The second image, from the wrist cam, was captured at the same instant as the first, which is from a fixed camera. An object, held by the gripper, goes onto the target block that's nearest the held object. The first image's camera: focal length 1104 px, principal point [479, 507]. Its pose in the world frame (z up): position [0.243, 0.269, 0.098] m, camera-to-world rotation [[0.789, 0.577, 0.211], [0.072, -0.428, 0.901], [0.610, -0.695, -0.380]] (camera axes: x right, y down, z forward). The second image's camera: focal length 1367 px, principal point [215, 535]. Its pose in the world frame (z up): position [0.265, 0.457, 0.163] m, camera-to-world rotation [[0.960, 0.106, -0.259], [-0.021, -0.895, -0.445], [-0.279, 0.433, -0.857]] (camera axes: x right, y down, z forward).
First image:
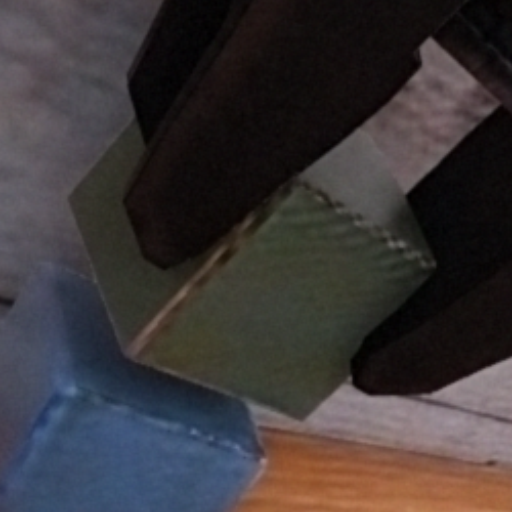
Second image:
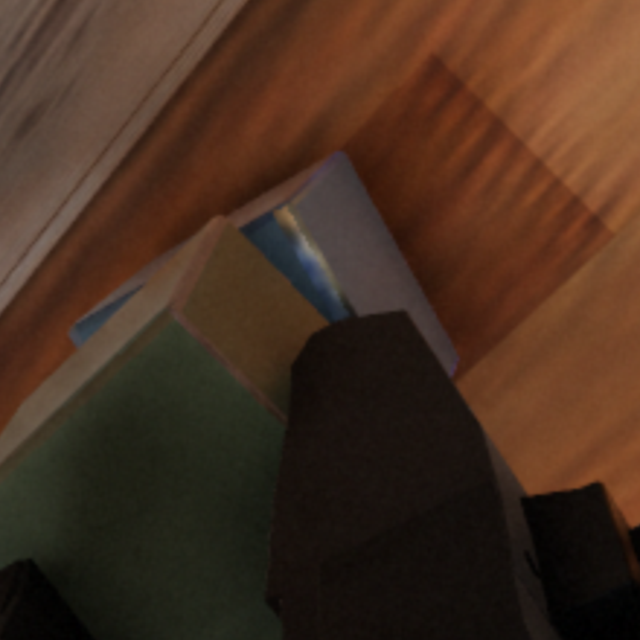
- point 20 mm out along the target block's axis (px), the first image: [236, 239]
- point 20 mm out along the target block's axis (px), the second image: [184, 461]
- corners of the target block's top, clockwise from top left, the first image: [40, 254], [230, 336], [274, 461], [62, 386]
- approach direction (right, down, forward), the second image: [0.28, -0.43, 0.86]
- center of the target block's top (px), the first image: [157, 358]
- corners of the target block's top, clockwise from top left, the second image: [59, 332], [284, 200], [427, 448], [201, 553]
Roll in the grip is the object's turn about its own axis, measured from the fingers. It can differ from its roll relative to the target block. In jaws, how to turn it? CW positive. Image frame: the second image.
+11.8°
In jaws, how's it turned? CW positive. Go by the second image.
-11.8°
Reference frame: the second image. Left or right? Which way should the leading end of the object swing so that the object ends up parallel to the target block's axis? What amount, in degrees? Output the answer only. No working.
8.5 degrees right
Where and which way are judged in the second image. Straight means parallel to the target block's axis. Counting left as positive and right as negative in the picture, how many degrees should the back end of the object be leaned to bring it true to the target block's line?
8.5°
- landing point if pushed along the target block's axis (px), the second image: [239, 387]
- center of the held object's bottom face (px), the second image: [220, 412]
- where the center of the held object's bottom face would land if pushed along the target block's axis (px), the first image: [157, 357]
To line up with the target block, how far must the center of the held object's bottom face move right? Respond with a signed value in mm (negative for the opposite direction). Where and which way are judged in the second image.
0.0
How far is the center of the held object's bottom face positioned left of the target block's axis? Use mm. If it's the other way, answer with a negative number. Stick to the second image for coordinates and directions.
0.0
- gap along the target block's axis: 7.6 mm
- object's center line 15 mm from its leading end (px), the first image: [261, 235]
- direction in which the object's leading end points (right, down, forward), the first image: [-0.72, 0.60, 0.35]
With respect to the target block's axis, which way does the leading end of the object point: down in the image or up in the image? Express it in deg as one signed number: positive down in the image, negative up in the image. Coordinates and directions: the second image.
-0.3
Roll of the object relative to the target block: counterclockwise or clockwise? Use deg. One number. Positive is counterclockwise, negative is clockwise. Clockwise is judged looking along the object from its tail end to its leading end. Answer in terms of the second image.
12.1
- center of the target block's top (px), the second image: [239, 389]
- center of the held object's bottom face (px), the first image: [186, 314]
